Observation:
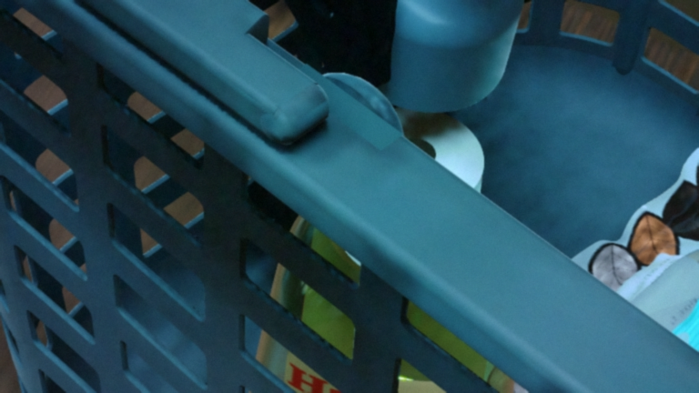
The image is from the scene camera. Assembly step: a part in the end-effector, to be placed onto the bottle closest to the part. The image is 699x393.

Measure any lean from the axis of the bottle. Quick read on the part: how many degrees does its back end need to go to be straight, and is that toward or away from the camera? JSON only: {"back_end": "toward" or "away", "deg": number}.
{"back_end": "away", "deg": 5}
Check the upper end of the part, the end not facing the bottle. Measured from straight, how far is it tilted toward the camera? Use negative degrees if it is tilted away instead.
5°
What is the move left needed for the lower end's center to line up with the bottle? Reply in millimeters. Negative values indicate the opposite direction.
-2
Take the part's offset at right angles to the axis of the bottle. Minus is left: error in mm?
-2 mm
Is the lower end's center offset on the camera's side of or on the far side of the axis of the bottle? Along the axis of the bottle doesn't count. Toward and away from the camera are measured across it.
Far side
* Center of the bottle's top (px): (416, 153)
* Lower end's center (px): (422, 45)
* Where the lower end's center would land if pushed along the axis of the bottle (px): (412, 112)
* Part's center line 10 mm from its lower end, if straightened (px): (427, 8)
